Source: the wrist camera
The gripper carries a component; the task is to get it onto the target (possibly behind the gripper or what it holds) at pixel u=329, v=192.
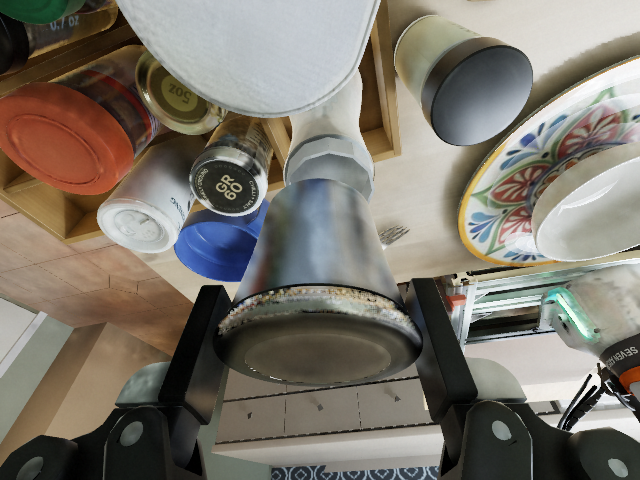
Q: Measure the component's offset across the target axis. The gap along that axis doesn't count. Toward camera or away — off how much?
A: 5 mm away from the camera.
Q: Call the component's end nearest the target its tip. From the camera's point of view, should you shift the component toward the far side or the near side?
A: The near side
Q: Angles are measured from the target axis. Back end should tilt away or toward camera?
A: toward
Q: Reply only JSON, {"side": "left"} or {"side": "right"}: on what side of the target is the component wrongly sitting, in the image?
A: {"side": "left"}
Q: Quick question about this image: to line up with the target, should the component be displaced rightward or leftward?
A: It should be displaced rightward.
